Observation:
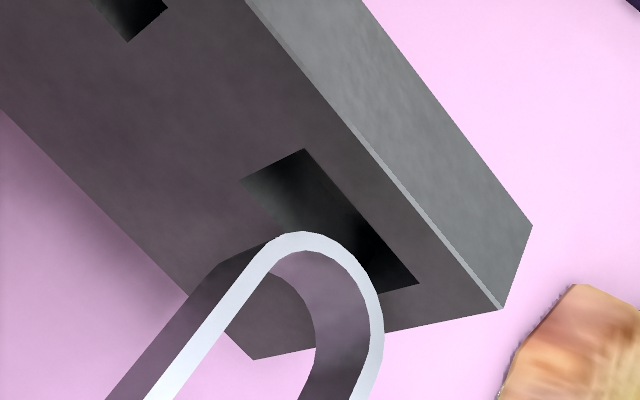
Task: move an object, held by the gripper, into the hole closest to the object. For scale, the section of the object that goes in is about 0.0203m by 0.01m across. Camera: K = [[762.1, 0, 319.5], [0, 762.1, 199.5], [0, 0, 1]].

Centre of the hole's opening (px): (328, 231)
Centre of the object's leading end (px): (327, 266)
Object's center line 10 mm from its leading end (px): (289, 328)
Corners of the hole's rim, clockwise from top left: (238, 180), (304, 147), (420, 283), (348, 301)
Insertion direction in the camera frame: [0.42, -0.64, 0.64]
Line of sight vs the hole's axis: 52°
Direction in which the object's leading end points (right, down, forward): [0.43, -0.64, 0.63]
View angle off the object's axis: 55°
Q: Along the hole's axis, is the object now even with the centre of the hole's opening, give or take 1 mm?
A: No
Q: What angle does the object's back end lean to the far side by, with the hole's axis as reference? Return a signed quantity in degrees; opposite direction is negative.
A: 1
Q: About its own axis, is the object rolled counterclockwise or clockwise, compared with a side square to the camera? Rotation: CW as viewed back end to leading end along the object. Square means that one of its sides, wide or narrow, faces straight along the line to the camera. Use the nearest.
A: Clockwise
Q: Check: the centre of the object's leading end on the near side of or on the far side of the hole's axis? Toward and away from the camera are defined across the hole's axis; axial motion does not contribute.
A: Near side
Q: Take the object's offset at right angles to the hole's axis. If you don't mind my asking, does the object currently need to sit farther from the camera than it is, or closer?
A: farther
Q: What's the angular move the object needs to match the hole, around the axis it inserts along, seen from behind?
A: 2 degrees clockwise
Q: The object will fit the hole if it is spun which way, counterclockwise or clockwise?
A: clockwise
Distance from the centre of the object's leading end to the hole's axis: 4 mm
